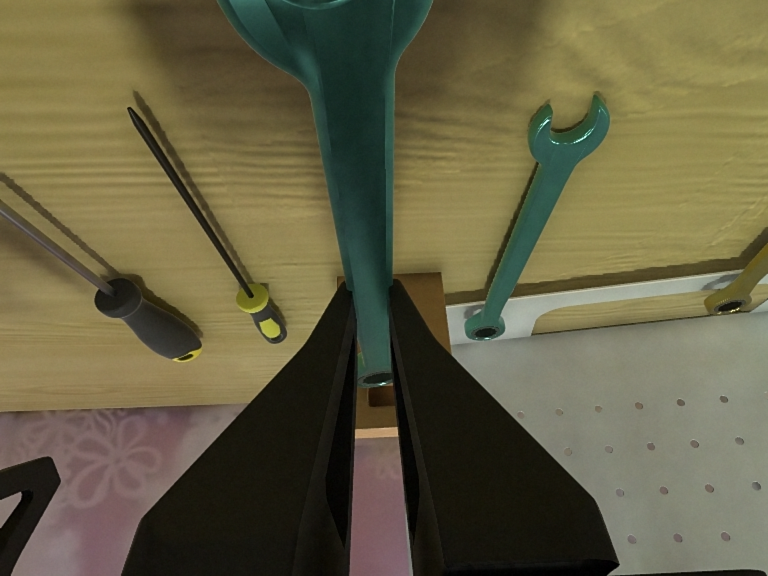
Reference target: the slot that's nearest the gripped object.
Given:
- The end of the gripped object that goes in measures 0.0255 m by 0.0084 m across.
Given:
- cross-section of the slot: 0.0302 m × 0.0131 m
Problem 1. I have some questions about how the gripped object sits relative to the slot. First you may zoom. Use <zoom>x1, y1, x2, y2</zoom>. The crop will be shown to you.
<zoom>280, 280, 470, 470</zoom>
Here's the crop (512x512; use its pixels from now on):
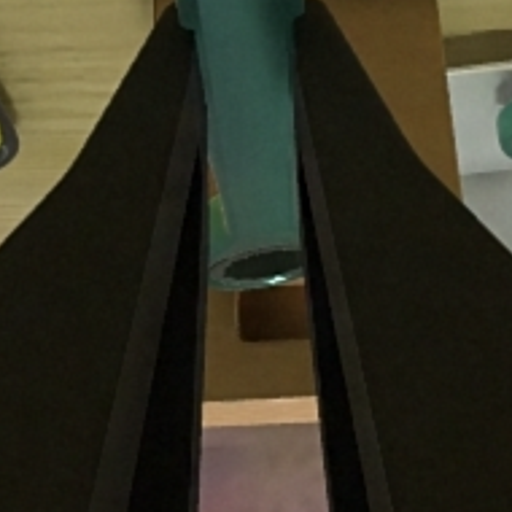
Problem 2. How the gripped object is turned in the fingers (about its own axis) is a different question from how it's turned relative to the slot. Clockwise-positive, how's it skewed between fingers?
-8°
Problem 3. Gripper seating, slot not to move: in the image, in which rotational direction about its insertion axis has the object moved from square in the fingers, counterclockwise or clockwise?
Counterclockwise
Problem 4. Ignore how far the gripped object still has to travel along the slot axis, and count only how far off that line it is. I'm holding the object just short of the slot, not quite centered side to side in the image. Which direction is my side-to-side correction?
Rightward.
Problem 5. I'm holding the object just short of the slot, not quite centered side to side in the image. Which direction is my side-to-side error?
Leftward.
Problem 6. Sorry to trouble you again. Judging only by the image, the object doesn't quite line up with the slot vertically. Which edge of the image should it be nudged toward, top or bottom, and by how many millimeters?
Bottom, 3.6 mm
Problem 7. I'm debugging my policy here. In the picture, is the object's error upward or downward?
Upward
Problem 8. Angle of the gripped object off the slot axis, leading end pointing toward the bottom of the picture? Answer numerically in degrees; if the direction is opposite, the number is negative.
0
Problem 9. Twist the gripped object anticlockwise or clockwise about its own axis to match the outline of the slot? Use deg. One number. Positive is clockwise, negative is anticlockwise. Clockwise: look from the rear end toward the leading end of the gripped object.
8
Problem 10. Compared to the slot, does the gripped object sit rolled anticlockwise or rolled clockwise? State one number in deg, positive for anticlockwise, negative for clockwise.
8
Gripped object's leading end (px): [264, 263]
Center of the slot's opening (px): [321, 300]
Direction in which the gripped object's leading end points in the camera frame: [0.01, 0.48, 0.88]
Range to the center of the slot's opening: 19.7 cm
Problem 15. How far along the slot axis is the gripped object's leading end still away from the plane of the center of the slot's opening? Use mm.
Can't tell exactly from nearly end-on: roughly 1 to 22 mm. A look from the side would settle it.
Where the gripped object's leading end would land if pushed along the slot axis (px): [265, 279]
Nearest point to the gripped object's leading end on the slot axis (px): [323, 284]
